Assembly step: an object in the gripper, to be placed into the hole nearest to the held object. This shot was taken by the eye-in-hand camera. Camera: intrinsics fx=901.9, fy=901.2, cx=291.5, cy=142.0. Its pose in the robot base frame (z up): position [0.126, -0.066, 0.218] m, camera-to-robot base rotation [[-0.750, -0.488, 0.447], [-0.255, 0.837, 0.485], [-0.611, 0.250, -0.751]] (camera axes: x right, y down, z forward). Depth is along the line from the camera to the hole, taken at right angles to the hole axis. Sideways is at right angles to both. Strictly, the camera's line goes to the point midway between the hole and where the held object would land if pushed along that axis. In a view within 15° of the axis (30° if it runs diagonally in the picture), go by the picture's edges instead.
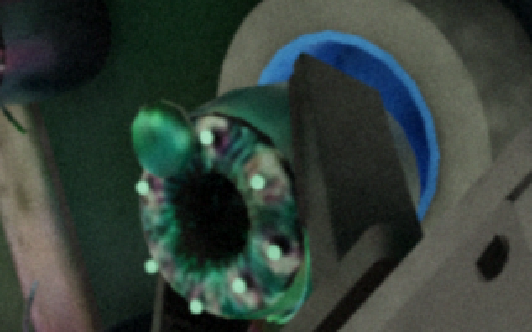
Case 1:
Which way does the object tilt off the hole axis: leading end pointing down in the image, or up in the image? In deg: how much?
5 degrees down
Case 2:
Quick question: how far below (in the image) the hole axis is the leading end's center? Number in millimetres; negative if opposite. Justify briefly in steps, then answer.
Leading end at (333, 180), hole at (338, 143)
Gap along the axis ≈ 9.6 mm
Pushed straight in, it lands at (355, 169)
Its miss has a component of 30.7 px down in the image
Scale that way ≈ 3.9 px/mm
Offset = 30.7 / 3.9 = 7.9 mm
=> +7.9
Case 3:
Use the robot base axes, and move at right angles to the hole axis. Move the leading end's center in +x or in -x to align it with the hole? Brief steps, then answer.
Move down in the image ≈ -7.9 mm, along [-0.77, 0.63, 0.00]
Move away from the camera ≈ 1.5 mm, along [0.63, 0.77, 0.00]
x: -7.9 × -0.77 + 1.5 × 0.63 = 7.0 mm
=> +x
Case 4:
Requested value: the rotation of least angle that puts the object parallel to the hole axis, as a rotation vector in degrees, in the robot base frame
[-8, 0, 0]
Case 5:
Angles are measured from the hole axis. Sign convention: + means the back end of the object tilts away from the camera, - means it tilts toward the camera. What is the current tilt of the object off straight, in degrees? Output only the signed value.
-6
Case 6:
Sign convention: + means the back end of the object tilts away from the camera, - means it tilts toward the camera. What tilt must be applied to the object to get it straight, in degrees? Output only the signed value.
+6
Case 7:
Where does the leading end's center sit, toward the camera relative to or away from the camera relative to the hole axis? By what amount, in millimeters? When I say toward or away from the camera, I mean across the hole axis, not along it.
1.5 mm toward
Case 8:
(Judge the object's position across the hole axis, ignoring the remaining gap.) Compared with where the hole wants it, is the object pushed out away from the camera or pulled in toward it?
Pulled in
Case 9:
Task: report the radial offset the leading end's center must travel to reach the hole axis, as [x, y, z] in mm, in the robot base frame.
[7.1, -3.8, 0.0]
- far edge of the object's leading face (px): (263, 210)
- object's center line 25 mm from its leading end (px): (274, 198)
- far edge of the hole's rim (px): (270, 176)
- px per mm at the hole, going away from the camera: 3.0
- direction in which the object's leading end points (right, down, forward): [0.57, -0.13, 0.81]
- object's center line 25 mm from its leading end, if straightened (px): (270, 211)
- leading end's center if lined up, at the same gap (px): (316, 153)
